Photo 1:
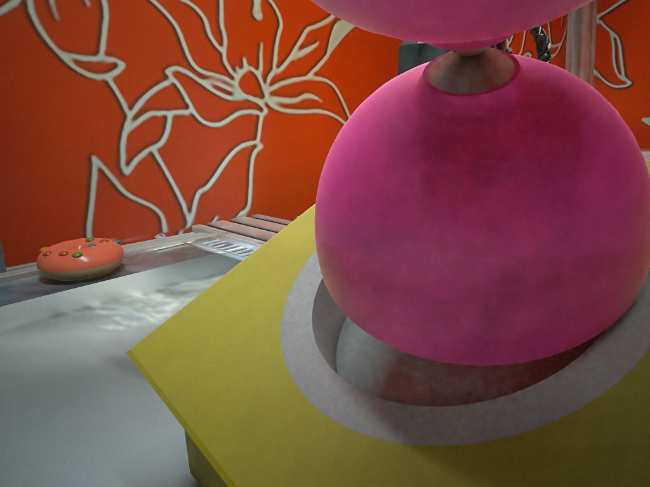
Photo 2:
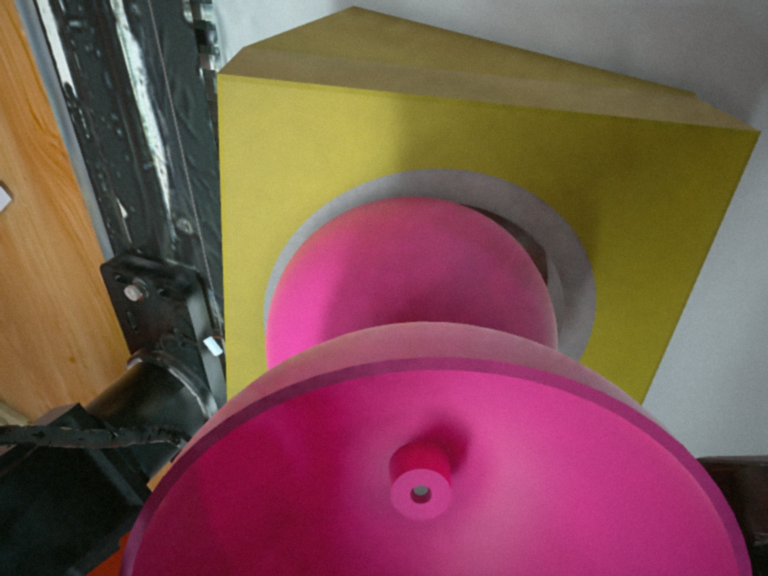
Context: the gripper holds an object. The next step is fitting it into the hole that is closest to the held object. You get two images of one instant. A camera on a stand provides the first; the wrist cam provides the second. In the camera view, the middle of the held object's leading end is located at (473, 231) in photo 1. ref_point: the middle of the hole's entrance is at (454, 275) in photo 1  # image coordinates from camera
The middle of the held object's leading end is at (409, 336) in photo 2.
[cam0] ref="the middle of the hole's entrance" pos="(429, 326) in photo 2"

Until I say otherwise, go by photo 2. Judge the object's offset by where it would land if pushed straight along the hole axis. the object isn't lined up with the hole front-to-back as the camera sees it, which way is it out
forward, toward the camera

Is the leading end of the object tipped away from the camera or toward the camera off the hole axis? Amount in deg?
Away, 13°

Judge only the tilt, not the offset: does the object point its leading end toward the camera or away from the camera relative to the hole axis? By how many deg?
Away, 13°

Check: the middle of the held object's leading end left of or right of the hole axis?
Left

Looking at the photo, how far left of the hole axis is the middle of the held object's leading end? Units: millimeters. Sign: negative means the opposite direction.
6.5
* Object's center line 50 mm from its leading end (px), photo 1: (469, 59)
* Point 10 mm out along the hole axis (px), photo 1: (445, 249)
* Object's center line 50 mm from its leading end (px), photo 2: (416, 425)
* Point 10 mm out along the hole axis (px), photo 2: (432, 345)
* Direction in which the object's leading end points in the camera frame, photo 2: [0.01, -0.31, 0.95]
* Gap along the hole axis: 11.4 mm
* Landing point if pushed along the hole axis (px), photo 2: (407, 315)
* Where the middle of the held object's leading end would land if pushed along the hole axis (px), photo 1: (483, 263)

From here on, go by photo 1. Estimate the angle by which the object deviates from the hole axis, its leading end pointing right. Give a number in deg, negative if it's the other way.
-10

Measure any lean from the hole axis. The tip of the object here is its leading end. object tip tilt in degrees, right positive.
-10
